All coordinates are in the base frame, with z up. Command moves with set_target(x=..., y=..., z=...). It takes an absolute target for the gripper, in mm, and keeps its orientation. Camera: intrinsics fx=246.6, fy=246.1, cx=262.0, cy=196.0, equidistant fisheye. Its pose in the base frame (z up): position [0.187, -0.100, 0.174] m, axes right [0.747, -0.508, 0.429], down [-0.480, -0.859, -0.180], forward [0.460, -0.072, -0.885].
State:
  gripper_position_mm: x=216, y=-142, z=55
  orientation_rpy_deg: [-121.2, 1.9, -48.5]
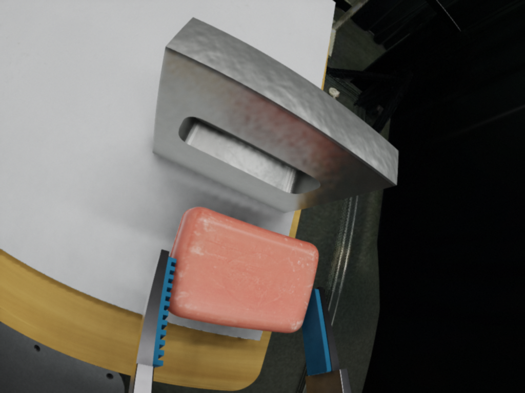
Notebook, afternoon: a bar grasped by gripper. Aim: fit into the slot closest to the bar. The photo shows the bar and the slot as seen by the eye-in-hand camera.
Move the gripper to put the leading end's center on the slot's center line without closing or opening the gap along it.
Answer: set_target(x=205, y=-128, z=62)
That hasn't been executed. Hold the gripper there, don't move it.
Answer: set_target(x=216, y=-142, z=55)
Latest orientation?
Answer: [-121.2, 1.9, -48.5]
